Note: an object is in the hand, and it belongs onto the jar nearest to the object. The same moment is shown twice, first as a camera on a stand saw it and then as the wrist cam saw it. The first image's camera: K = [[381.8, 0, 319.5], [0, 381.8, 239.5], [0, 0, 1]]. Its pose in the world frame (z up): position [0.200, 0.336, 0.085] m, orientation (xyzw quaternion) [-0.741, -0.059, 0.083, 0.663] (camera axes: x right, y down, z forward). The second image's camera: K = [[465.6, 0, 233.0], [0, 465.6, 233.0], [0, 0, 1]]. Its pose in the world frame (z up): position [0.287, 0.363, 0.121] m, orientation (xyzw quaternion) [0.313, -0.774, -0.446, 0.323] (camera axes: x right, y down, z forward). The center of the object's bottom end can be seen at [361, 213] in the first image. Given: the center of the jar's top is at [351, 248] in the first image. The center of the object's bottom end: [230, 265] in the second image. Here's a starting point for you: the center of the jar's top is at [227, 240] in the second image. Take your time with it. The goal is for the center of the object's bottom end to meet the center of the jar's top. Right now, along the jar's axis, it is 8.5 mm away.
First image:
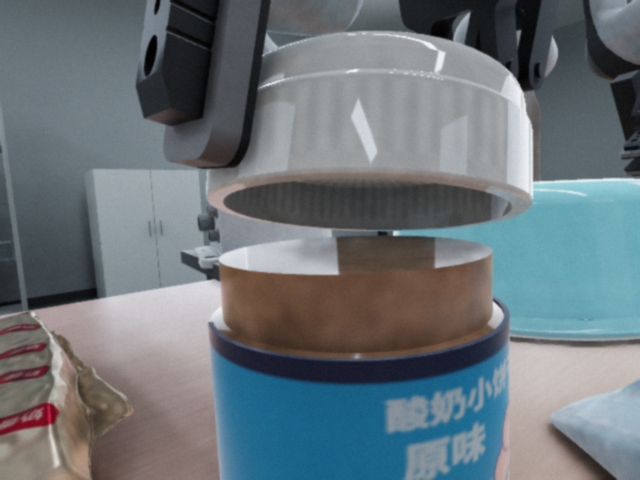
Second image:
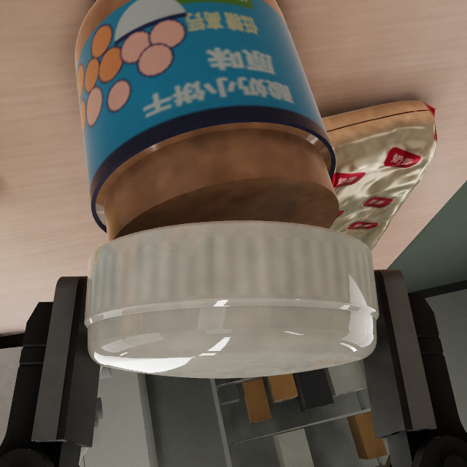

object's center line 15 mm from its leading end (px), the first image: [363, 150]
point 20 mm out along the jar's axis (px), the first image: [348, 164]
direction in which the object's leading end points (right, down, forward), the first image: [-0.04, 0.99, -0.09]
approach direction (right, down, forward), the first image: [0.04, 0.99, 0.11]
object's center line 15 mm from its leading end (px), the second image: [232, 324]
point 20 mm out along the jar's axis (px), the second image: [244, 310]
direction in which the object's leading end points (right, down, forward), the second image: [-0.03, -0.95, 0.31]
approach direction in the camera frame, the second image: [-0.22, -0.89, 0.39]
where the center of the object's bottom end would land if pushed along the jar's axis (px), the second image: [223, 236]
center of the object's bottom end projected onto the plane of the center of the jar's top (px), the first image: [362, 249]
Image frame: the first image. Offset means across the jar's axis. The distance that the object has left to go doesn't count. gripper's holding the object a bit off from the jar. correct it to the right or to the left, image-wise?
to the left
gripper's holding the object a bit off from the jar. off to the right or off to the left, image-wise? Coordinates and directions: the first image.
to the right
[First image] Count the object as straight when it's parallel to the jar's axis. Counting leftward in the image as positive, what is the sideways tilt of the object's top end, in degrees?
-4°
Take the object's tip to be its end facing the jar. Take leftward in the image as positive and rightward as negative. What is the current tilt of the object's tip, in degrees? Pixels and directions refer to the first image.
4°
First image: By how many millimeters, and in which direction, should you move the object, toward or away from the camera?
1.3 mm away from the camera
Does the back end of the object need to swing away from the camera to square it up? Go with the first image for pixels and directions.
No
